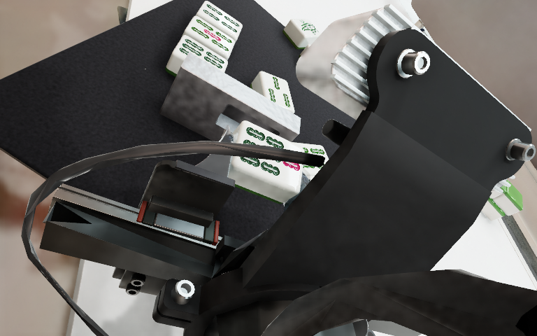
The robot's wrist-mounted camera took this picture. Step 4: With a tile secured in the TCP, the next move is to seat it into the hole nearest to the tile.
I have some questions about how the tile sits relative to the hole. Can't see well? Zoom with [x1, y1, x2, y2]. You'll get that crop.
[180, 0, 400, 220]
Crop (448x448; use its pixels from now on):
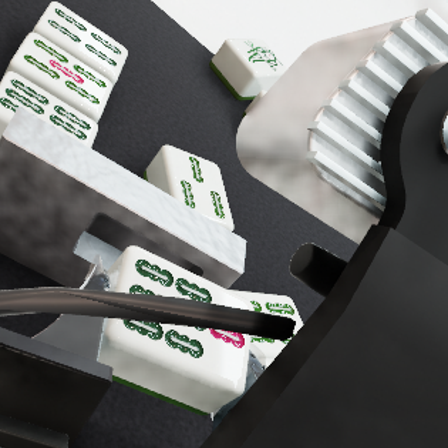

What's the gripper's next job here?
Swing the tile's tail end 11 degrees toward the camera, pivoting on its leading end. Shift the tile 15.3 mm left and 25.9 mm away from the camera. Then guide it straight in.

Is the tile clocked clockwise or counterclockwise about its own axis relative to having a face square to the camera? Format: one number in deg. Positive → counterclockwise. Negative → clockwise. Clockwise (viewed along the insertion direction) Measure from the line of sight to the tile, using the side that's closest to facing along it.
-23

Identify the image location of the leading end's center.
(178, 288)

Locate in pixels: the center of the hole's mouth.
(138, 261)

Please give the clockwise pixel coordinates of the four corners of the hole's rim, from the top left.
(97, 209), (206, 270), (173, 306), (70, 251)

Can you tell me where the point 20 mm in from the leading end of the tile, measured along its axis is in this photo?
(168, 343)

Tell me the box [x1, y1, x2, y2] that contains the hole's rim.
[70, 209, 206, 306]

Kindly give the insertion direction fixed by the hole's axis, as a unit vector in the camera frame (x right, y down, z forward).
[0.12, -0.73, 0.67]

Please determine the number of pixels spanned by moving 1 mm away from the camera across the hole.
2.0

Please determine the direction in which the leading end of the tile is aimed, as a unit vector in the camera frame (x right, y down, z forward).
[0.15, -0.84, 0.52]

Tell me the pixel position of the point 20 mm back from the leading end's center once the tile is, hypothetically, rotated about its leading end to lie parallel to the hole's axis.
(169, 335)
